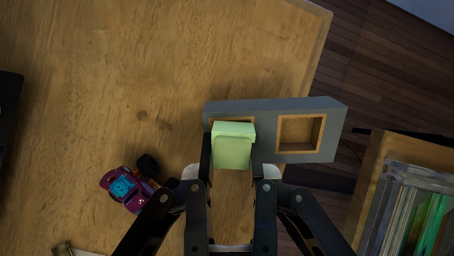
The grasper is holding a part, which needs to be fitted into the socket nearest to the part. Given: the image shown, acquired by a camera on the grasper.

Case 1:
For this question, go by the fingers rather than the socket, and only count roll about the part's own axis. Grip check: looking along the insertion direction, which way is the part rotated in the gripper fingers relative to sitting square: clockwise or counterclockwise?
Clockwise
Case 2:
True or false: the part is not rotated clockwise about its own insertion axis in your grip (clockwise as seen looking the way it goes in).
False
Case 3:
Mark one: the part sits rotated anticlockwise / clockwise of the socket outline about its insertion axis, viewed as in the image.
clockwise
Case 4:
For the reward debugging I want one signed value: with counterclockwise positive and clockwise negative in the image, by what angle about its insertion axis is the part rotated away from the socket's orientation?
-6.5°
